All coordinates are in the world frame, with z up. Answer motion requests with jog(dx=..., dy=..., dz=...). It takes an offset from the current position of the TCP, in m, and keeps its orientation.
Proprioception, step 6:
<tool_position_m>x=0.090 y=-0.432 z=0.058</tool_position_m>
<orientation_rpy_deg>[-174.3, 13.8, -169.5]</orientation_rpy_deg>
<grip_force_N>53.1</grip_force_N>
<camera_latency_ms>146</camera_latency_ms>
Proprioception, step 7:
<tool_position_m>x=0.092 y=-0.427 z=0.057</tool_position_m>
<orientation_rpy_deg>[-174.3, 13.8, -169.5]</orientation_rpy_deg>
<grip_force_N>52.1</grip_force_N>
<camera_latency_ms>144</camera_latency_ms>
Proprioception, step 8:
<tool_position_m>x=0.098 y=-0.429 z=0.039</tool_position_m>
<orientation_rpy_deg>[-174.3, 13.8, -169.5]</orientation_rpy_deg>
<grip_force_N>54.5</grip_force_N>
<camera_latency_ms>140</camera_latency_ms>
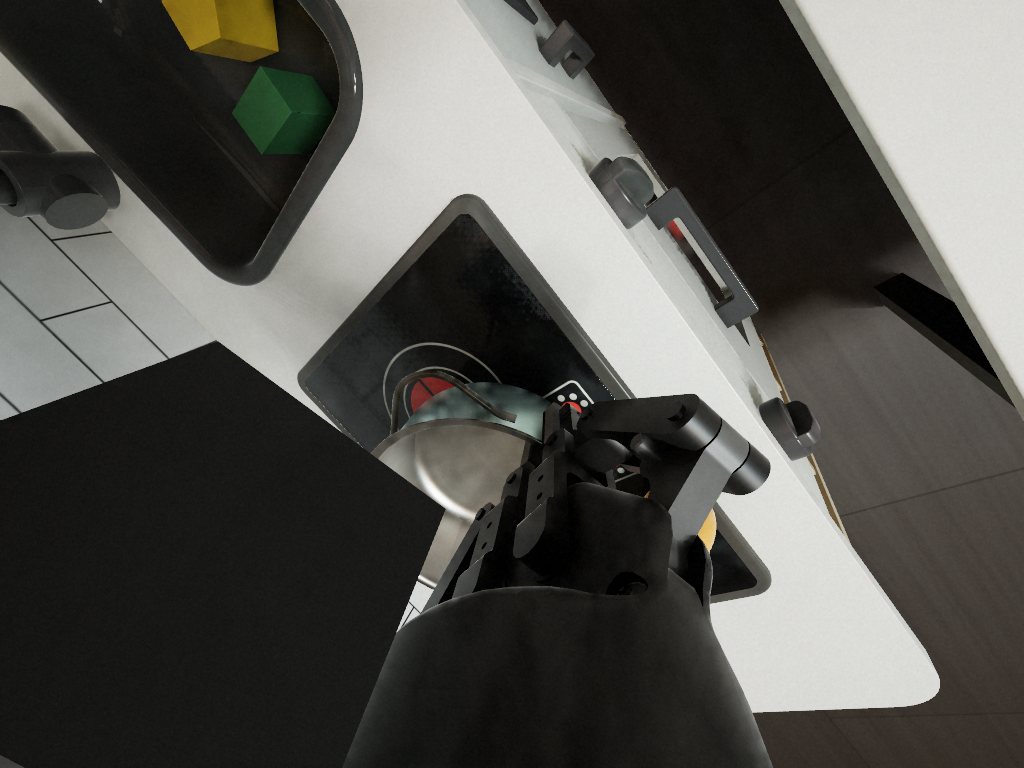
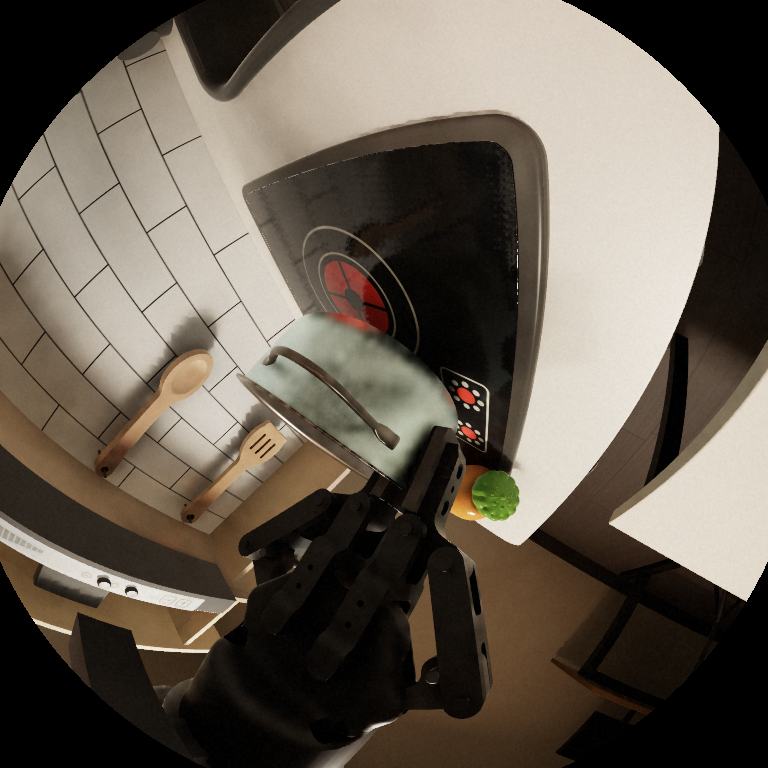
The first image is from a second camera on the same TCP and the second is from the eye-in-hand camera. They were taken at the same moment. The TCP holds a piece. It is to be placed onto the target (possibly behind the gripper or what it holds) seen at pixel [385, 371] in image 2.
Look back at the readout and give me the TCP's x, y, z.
x=0.098 y=-0.429 z=0.039
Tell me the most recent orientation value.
[-174.3, 13.8, -169.5]
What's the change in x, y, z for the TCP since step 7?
x=0.006 y=-0.002 z=-0.018
